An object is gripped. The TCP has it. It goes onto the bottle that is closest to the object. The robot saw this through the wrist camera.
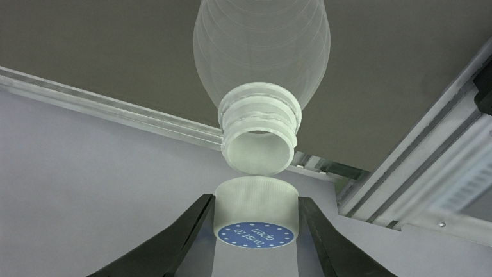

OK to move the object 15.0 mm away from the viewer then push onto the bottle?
No. That move goes the wrong way. Swing the object's tail end 13.9° toward the viewer, pivoting on its leading end. Move the object 15.0 mm toward the viewer. Then guide it straight on.
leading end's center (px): (256, 194)
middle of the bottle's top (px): (258, 154)
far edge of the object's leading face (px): (256, 211)
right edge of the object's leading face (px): (298, 196)
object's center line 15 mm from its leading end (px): (255, 234)
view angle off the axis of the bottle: 45.8°
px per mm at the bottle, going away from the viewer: 2.0
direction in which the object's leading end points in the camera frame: [0.04, -0.84, 0.54]
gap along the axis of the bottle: 6.2 mm
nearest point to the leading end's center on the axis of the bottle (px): (258, 167)
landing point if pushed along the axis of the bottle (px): (257, 181)
